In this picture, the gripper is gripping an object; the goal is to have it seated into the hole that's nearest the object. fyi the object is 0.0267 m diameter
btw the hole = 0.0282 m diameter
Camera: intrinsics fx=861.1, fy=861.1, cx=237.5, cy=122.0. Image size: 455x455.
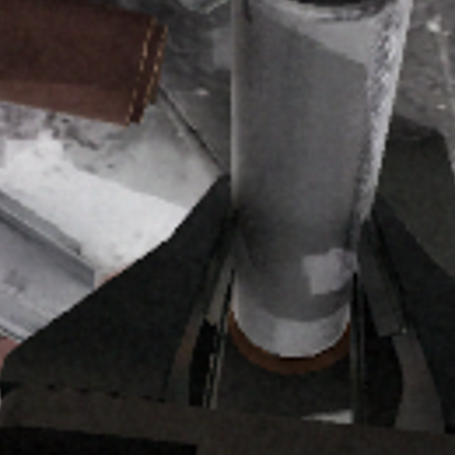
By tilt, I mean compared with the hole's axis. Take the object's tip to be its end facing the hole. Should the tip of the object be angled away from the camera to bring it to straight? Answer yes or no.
no
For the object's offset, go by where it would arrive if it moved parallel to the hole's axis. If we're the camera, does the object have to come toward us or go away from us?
away from us
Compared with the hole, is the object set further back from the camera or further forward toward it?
Further forward
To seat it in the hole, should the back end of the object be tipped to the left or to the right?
left
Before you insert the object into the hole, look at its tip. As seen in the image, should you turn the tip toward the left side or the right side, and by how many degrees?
The right side, 13 degrees
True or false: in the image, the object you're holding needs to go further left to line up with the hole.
False
